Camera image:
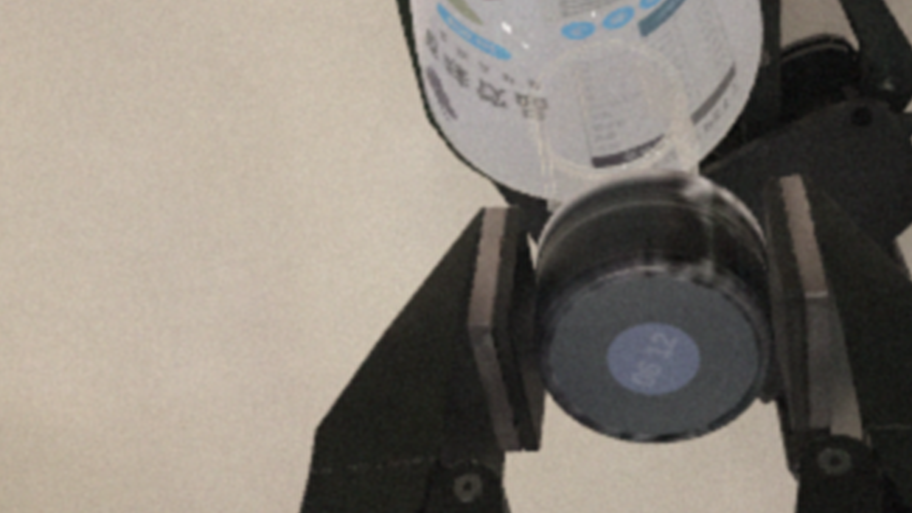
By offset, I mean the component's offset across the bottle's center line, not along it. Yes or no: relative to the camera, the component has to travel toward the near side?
No

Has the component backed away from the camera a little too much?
No

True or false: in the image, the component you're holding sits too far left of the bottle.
False

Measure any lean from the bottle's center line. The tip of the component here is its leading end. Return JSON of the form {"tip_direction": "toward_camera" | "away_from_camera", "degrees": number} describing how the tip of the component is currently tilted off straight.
{"tip_direction": "away_from_camera", "degrees": 8}

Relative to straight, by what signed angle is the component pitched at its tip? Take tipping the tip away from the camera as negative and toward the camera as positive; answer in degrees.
-8°

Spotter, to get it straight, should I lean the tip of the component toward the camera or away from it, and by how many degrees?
Toward the camera, 8°

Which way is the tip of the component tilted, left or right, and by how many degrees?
Right, 7 degrees

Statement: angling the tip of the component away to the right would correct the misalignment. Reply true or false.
false

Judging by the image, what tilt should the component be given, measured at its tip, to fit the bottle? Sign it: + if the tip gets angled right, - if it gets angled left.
-7°
